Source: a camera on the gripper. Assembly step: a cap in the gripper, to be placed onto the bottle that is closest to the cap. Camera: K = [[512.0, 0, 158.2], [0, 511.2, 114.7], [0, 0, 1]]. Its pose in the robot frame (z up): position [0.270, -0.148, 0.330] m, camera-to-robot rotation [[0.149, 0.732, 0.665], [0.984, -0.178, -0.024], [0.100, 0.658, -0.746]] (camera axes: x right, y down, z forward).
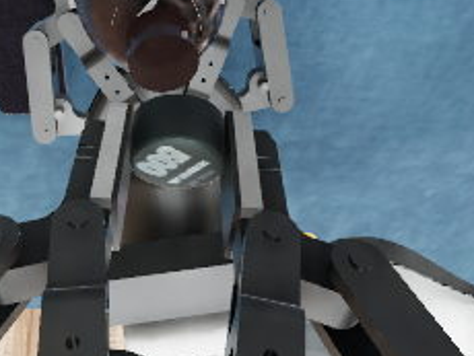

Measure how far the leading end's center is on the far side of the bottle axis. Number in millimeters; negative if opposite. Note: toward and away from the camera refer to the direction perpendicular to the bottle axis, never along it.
4.2
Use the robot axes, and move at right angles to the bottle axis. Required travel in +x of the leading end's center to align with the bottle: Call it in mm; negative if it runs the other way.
-4.2
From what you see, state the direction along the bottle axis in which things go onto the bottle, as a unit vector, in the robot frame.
[0.00, 0.00, -1.00]
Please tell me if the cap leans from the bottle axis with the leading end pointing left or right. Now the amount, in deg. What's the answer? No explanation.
11° right
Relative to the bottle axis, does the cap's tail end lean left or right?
left
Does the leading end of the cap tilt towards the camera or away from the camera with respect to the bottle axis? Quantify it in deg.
10° towards
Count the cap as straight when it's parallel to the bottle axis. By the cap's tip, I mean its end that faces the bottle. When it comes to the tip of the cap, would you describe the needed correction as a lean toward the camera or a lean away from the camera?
Away
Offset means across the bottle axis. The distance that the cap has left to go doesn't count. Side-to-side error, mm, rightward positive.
1.2 mm
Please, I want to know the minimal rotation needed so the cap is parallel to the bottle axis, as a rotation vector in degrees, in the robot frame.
[-11, -10, 0]
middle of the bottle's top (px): (163, 65)
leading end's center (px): (178, 122)
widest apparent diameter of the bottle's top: 71 px
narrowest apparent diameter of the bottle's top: 58 px
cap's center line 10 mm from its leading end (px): (177, 149)
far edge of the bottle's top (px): (169, 92)
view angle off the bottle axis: 36°
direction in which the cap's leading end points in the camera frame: [0.06, -0.80, 0.60]
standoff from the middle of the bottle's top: 24.7 mm
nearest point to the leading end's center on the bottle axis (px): (172, 113)
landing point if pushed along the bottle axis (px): (169, 74)
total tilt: 15°
